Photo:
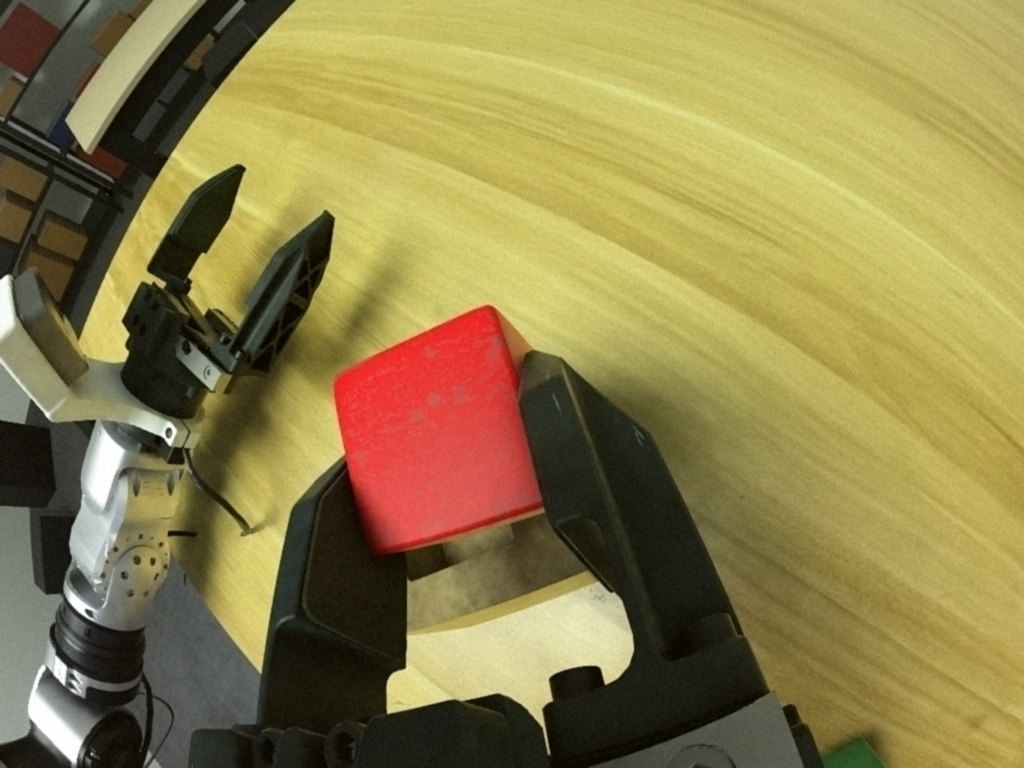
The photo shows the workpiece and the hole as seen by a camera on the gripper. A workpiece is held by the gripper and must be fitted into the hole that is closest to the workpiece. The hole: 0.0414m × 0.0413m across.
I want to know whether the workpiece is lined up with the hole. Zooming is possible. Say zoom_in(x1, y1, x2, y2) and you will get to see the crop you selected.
zoom_in(210, 140, 800, 730)
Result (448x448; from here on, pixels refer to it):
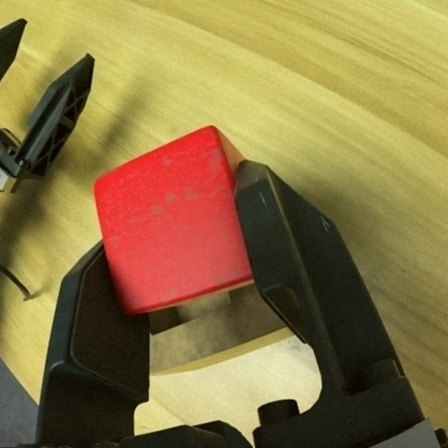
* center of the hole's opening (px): (175, 274)
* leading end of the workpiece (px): (217, 234)
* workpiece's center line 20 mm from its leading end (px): (195, 229)
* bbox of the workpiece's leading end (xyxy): [155, 162, 289, 304]
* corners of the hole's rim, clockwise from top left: (132, 250), (202, 208), (231, 303), (151, 336)
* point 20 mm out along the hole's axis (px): (142, 266)
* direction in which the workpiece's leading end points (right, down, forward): [0.30, 0.21, 0.93]
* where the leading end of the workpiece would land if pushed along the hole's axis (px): (232, 241)

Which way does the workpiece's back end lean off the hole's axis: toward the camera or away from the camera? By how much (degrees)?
toward, 14°

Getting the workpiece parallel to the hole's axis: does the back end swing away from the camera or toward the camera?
away

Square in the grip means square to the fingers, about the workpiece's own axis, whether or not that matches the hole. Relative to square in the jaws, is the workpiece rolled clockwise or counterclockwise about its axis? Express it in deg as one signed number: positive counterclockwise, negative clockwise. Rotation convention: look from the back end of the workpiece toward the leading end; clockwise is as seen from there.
-5

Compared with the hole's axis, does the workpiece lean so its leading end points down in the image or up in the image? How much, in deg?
up, 5°

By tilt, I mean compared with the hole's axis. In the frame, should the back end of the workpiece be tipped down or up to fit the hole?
up

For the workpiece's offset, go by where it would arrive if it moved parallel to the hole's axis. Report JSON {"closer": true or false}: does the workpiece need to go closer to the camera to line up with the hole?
{"closer": false}

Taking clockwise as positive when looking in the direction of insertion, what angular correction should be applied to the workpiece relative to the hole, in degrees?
-6°

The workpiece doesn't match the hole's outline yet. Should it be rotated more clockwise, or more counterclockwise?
It should be rotated more counterclockwise.
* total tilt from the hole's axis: 15°
